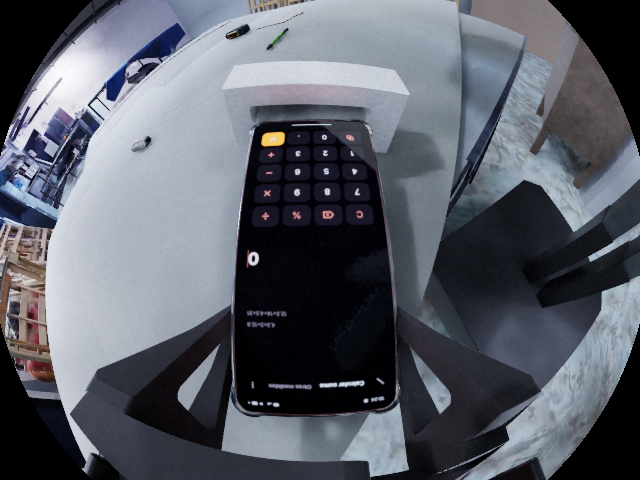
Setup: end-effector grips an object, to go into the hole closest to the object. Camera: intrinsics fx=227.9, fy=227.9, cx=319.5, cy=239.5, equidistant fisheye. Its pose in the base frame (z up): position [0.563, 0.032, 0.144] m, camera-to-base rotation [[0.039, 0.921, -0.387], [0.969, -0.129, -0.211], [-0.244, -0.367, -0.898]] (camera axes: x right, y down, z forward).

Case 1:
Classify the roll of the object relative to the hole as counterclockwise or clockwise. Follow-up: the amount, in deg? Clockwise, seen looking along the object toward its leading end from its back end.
Counterclockwise, 3 degrees

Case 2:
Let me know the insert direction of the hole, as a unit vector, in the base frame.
[-1.00, 0.00, 0.00]

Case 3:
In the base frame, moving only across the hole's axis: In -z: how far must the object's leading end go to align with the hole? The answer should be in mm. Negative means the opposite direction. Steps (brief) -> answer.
Move right ≈ 0.0 mm, along [0.00, 0.97, -0.26]
Move away from the camera ≈ -1.7 mm, along [0.00, -0.26, -0.97]
z: 0.0 × -0.26 + -1.7 × -0.97 = 1.6 mm
Answer: -1.6

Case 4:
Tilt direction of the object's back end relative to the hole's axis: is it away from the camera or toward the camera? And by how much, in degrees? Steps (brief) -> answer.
Leading end at (310, 122)
50 mm back along its center line: (311, 185)
If it were straight, that would be at (312, 181)
The difference has a component of 4.0 px away from the camera
At about 1.14 px/mm, that's 4.0 / 1.14 = 3.5 mm
Its back end leans asin(3.5 / 50) = 4° that way, so its leading end points toward the camera
Answer: Away, 4 degrees

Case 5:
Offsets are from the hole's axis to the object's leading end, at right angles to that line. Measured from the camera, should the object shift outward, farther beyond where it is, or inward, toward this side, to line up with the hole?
Inward

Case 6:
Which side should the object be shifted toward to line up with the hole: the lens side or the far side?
the lens side
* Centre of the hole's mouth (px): (310, 112)
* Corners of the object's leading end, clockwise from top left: (258, 119), (363, 117), (360, 128), (261, 129)
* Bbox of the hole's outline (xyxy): [248, 106, 372, 124]
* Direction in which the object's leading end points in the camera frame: [-0.03, -0.95, 0.32]
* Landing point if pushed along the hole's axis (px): (310, 114)
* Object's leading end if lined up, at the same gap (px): (310, 120)
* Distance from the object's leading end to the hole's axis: 1.7 mm
